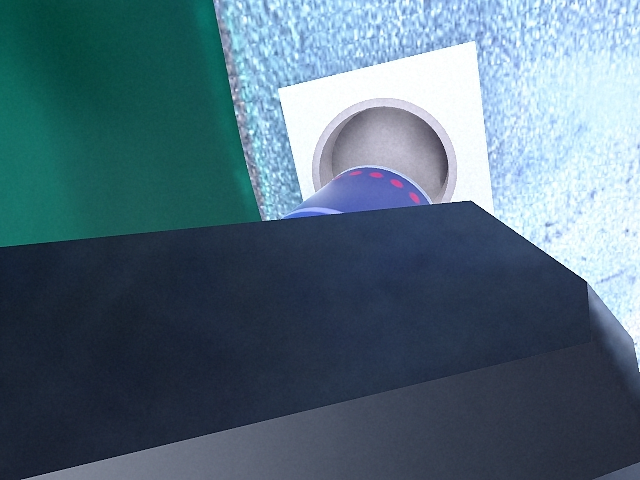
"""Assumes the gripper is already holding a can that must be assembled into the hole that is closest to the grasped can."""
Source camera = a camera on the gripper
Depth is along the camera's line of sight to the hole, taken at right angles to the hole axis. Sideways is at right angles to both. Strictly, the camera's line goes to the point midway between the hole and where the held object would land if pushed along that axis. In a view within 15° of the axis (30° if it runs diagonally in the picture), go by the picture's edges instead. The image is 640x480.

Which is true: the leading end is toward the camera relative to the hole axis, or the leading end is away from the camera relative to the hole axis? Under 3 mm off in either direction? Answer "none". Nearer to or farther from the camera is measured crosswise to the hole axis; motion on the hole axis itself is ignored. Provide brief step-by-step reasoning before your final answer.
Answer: Leading end at (376, 227), hole at (381, 173)
Gap along the axis ≈ 13.6 mm
Pushed straight in, it lands at (380, 220)
Its miss has a component of 41.3 px away from the camera
Scale that way ≈ 1.83 px/mm
Offset = 41.3 / 1.83 = 22.6 mm
Answer: Away

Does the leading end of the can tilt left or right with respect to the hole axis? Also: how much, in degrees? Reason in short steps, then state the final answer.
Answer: Leading end at (376, 227)
10 mm back along its center line: (369, 235)
If it were straight, that would be at (373, 233)
The difference has a component of 2.7 px left
At about 2.02 px/mm, that's 2.7 / 2.02 = 1.3 mm
Its back end leans asin(1.3 / 10) = 7° that way, so its leading end points right
Answer: Right, 7°

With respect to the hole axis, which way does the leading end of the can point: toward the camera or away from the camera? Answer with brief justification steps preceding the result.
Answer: If it were straight, the can would be seen about 19° from end-on
It's seen about 33° from end-on
Its back end leans 33 - 19 = 14° away from the camera, so its leading end points toward the camera
Answer: Toward
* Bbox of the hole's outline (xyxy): [319, 106, 448, 235]
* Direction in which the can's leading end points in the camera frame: [0.46, -0.43, 0.78]
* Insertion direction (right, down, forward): [0.25, -0.32, 0.91]
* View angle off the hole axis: 13°
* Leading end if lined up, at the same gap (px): (378, 178)
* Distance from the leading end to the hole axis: 25.4 mm
